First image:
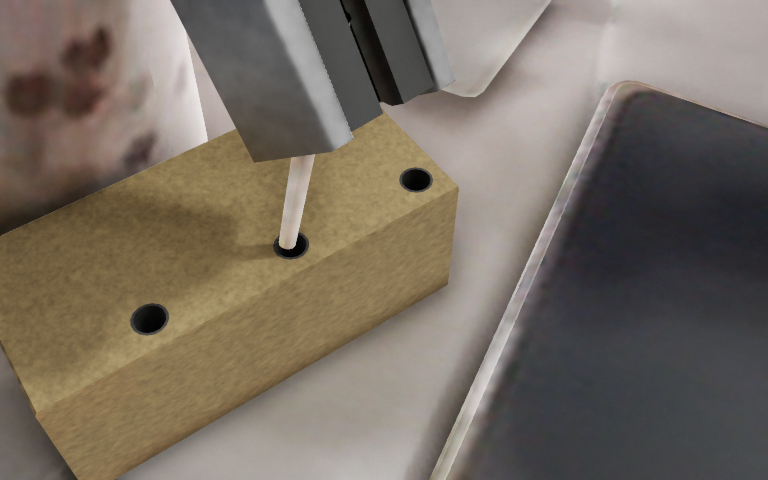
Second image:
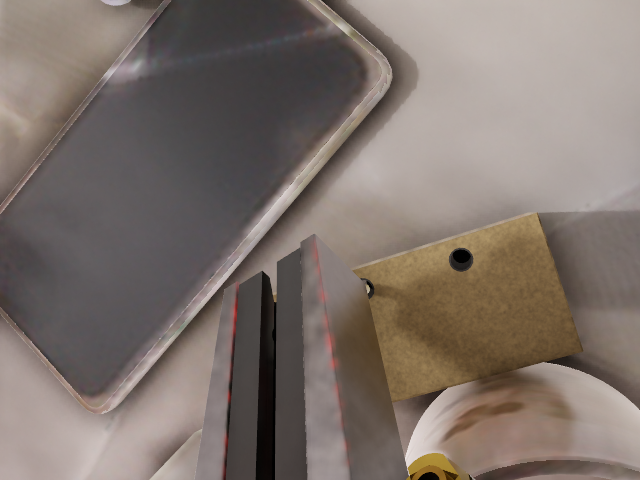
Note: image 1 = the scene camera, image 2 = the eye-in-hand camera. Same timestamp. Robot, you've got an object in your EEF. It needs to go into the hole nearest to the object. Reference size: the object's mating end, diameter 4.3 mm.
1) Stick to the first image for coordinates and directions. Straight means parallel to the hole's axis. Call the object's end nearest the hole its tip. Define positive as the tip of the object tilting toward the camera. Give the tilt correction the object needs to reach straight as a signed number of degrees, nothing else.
-10
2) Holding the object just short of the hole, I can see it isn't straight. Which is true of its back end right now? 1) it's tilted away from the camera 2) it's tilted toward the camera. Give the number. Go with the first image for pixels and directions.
1
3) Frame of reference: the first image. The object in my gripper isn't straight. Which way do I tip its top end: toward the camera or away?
Toward the camera.
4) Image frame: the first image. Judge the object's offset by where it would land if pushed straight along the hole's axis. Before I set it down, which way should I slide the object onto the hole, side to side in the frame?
Right
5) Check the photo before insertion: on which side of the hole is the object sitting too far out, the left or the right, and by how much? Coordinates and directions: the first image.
The left, 0.7 mm
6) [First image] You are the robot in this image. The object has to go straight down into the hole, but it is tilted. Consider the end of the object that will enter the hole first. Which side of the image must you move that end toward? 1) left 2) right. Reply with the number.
2
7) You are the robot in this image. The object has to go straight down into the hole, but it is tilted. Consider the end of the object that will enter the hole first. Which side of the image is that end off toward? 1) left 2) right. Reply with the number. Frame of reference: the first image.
1
